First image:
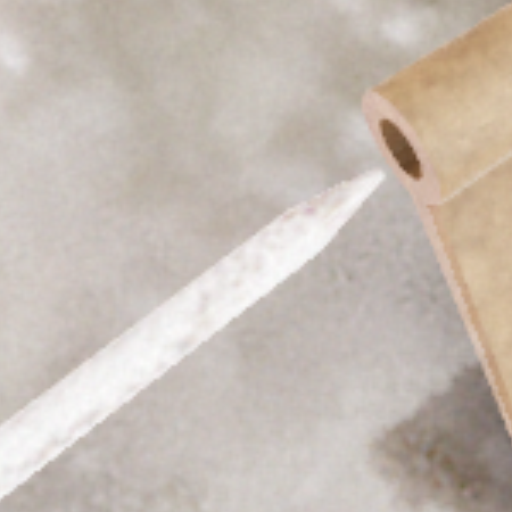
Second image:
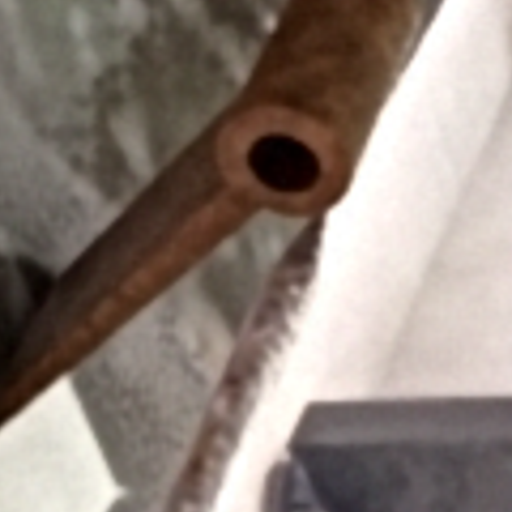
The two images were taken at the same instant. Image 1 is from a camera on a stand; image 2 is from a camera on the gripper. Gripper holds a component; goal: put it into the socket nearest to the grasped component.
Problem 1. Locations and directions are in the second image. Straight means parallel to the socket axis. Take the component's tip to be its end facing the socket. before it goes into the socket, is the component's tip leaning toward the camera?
yes
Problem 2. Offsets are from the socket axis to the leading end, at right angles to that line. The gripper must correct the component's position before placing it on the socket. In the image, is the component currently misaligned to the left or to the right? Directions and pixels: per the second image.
To the right
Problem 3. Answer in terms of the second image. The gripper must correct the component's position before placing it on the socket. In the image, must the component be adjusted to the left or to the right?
To the left
